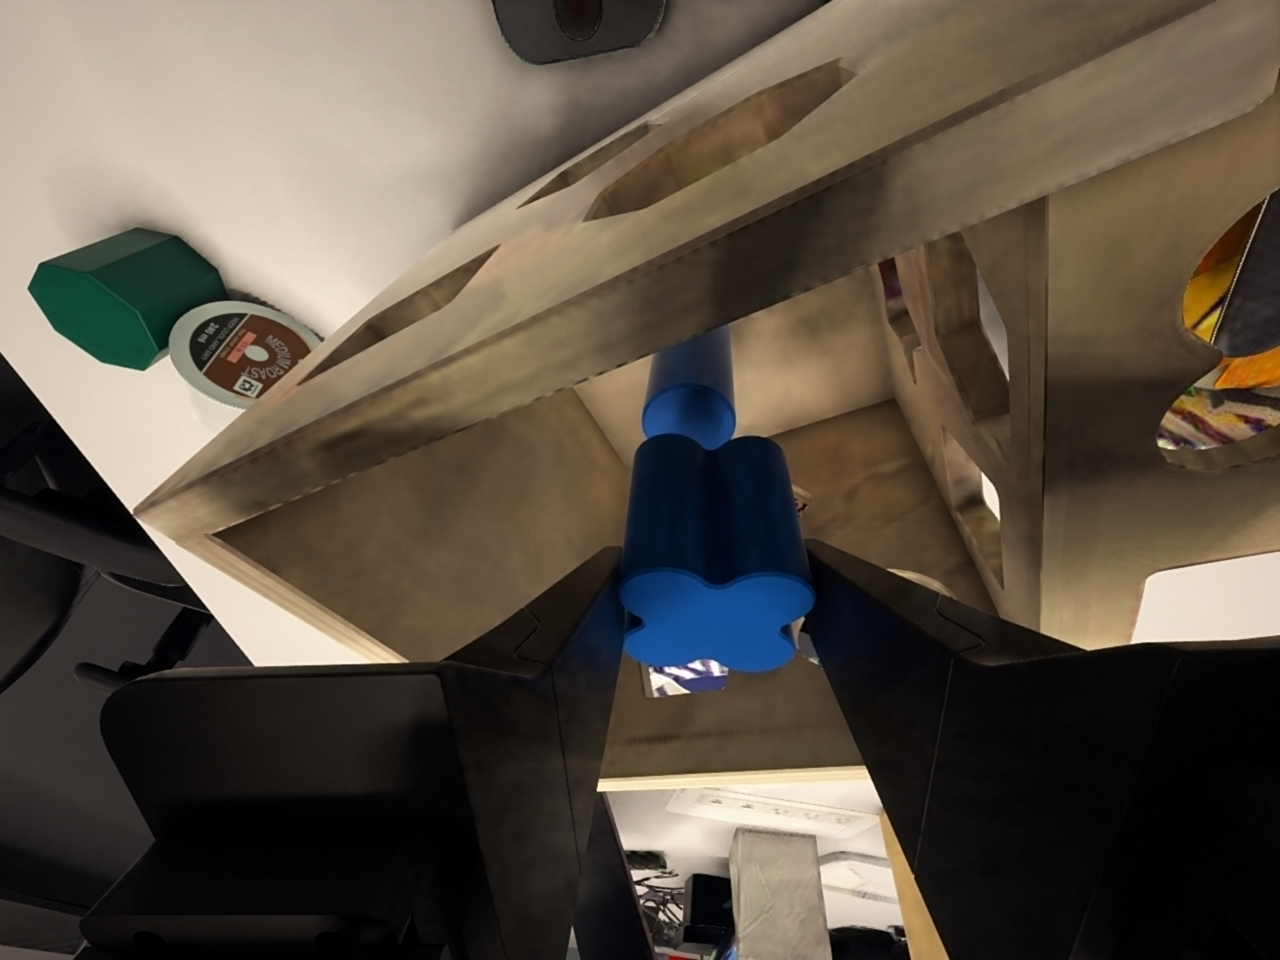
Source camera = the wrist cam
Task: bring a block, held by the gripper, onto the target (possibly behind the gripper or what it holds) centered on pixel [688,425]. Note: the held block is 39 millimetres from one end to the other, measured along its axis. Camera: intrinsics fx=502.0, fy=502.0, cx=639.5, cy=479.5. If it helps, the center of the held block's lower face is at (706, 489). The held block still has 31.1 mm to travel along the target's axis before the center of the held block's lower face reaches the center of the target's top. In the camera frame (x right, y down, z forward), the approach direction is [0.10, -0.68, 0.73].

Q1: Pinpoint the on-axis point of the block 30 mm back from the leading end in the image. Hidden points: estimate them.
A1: (709, 587)
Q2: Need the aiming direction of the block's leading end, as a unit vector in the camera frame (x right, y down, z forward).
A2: [0.07, -0.68, 0.73]
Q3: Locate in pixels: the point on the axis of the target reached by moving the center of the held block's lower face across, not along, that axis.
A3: (684, 497)
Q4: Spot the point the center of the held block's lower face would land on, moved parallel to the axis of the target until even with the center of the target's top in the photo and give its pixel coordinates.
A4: (706, 417)
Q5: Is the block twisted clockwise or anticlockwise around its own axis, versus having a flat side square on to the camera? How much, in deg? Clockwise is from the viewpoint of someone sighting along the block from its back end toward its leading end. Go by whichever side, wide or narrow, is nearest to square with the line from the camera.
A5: Clockwise, 5°
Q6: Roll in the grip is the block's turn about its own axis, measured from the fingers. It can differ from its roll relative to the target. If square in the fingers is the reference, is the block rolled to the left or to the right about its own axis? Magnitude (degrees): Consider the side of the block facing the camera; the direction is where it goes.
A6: Right, 3°
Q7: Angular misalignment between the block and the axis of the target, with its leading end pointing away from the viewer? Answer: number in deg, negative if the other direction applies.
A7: 0
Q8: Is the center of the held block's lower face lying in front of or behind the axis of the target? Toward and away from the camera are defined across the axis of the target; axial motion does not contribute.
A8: In front
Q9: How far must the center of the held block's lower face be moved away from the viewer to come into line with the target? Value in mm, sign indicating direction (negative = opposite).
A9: 3.2
